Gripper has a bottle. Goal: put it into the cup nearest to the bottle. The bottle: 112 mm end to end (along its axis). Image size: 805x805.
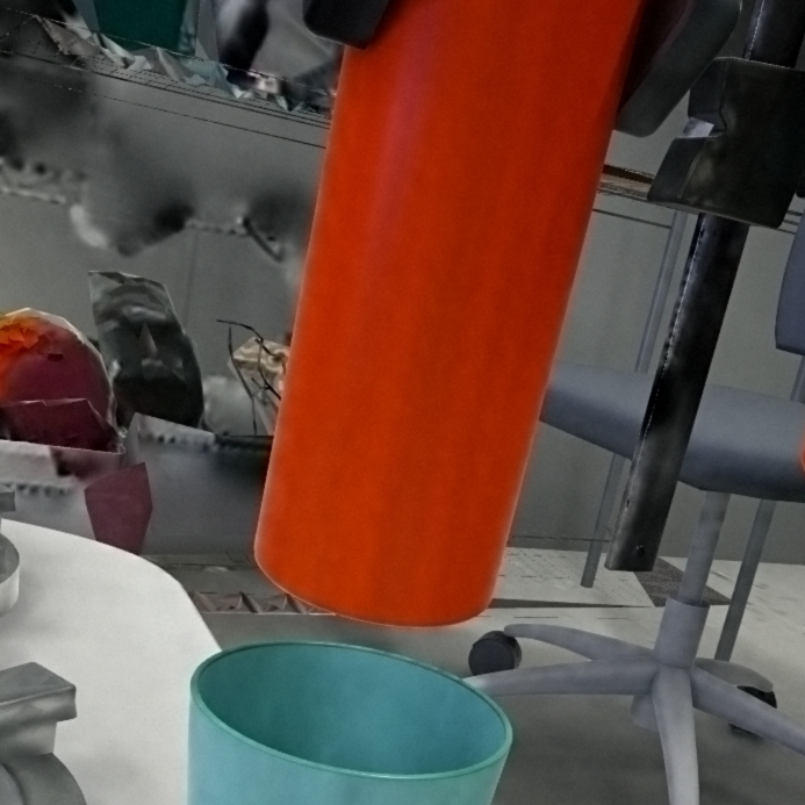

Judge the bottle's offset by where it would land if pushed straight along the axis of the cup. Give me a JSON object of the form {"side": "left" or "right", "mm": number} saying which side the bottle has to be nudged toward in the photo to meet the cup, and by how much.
{"side": "right", "mm": 1}
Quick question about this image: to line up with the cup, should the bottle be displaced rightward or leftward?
It should be displaced rightward.
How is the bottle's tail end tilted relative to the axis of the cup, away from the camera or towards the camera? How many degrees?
towards, 6°
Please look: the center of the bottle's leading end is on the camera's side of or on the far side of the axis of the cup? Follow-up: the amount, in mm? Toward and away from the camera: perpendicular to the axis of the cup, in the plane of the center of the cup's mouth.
0 mm
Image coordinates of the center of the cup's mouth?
x=354, y=700
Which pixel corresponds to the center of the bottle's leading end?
x=372, y=575
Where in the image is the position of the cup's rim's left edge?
x=200, y=672
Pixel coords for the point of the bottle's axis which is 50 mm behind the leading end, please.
x=450, y=222
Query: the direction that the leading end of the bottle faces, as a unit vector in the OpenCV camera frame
[-0.21, 0.90, 0.38]
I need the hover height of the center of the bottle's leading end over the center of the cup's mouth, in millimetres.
20 mm
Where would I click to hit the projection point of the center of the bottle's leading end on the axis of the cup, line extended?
x=378, y=575
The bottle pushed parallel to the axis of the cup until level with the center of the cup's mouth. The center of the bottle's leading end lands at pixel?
x=349, y=700
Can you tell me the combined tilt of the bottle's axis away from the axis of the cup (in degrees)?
6°
